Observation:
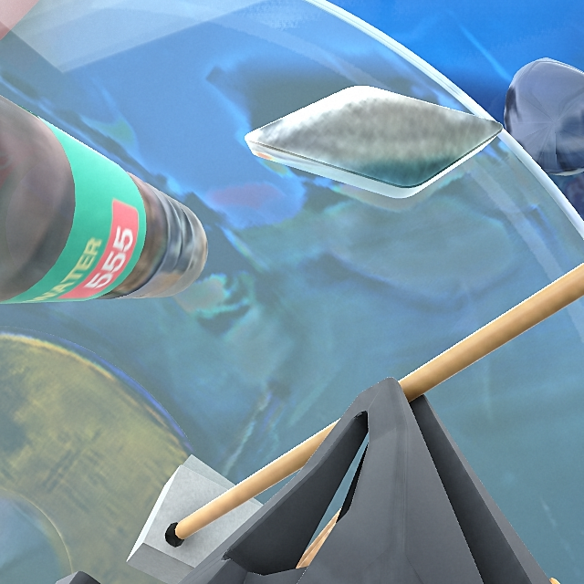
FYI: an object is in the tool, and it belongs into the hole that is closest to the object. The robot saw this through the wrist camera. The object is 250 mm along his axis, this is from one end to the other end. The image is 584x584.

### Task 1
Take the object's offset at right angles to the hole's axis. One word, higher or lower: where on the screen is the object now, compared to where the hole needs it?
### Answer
higher
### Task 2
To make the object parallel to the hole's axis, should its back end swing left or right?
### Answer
Left
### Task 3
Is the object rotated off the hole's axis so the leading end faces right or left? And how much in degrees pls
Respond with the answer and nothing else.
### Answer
10° left
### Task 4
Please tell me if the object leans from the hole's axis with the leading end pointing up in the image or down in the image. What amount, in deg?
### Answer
1° up
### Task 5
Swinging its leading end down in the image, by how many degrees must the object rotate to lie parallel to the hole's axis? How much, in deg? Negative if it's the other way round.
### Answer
1
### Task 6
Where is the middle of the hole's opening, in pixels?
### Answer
(175, 534)
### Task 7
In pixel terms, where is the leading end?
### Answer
(181, 530)
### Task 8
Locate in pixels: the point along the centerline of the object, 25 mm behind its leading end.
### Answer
(210, 512)
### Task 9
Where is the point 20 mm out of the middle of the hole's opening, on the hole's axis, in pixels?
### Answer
(192, 516)
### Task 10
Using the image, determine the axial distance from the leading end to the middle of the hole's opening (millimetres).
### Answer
2.5
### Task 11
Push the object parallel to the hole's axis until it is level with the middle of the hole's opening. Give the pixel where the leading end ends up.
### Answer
(179, 532)
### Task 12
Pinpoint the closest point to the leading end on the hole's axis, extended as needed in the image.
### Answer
(177, 532)
